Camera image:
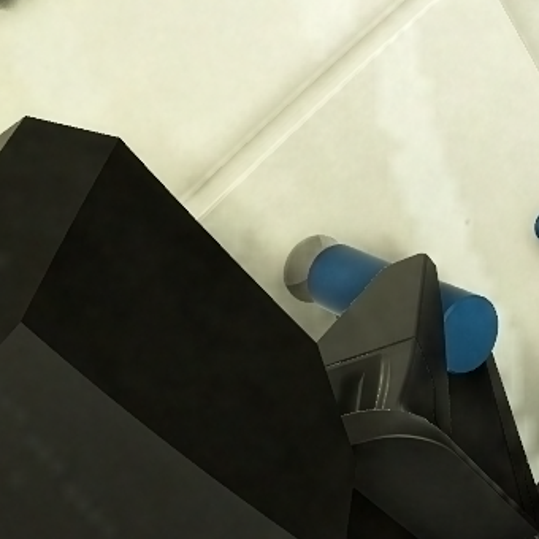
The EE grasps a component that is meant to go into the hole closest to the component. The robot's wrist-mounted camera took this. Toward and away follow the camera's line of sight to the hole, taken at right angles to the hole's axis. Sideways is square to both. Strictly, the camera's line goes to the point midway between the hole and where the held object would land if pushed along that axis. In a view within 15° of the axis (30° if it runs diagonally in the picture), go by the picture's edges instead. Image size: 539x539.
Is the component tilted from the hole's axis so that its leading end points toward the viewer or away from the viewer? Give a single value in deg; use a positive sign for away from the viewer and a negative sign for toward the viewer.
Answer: -1
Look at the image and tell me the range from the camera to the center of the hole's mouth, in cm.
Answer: 20.1 cm
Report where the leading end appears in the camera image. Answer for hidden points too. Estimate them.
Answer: (335, 276)
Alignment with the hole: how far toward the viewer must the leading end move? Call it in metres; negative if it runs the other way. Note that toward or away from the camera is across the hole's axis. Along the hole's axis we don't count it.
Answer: 0.0029
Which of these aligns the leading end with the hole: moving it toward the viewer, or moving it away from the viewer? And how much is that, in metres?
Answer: 0.0029 m toward
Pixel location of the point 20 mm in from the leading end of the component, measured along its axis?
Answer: (383, 298)
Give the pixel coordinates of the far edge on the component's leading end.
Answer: (358, 291)
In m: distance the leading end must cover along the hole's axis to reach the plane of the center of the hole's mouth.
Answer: 0.0045 m
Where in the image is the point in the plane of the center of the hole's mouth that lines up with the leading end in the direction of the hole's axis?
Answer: (327, 271)
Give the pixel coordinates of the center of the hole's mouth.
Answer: (316, 269)
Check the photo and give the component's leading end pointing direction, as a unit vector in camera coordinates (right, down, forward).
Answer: [-0.62, -0.18, 0.77]
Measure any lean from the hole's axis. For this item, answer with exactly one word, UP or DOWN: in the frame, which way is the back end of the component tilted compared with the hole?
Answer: UP
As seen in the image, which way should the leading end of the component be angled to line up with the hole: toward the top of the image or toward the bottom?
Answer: top
